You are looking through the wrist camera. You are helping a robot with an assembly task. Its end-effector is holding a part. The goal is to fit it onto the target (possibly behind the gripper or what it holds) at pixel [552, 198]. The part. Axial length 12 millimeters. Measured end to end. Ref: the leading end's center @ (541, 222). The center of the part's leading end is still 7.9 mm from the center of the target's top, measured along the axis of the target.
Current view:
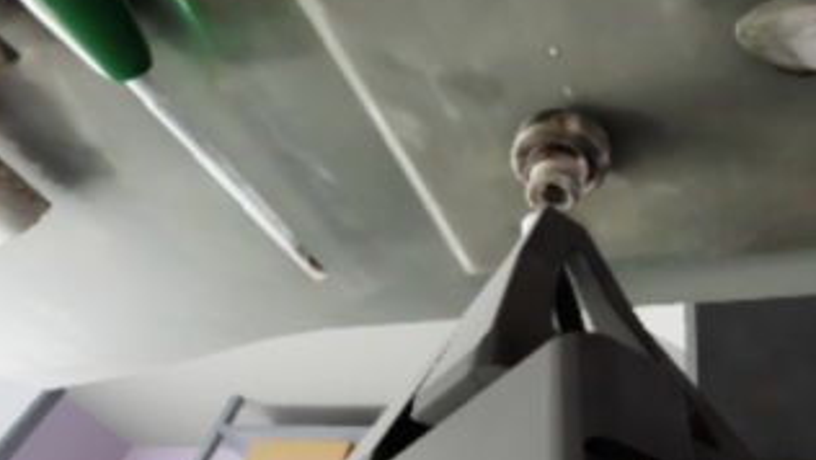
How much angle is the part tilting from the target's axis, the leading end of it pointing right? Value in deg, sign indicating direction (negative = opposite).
-17

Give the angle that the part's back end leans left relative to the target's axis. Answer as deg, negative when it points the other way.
-17

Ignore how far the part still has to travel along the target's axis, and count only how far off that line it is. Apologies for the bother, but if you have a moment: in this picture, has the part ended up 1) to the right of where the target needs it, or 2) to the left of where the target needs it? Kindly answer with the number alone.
2

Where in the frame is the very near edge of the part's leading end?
(544, 208)

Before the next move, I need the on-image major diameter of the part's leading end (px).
41

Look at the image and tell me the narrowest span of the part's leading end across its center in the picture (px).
26

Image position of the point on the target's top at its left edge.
(525, 192)

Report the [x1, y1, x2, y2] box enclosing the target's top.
[525, 177, 580, 217]

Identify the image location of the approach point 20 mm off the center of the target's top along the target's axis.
(541, 250)

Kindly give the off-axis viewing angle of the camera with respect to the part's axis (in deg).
49

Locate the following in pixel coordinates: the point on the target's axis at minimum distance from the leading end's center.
(548, 217)

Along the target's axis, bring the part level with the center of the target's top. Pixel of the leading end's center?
(546, 202)
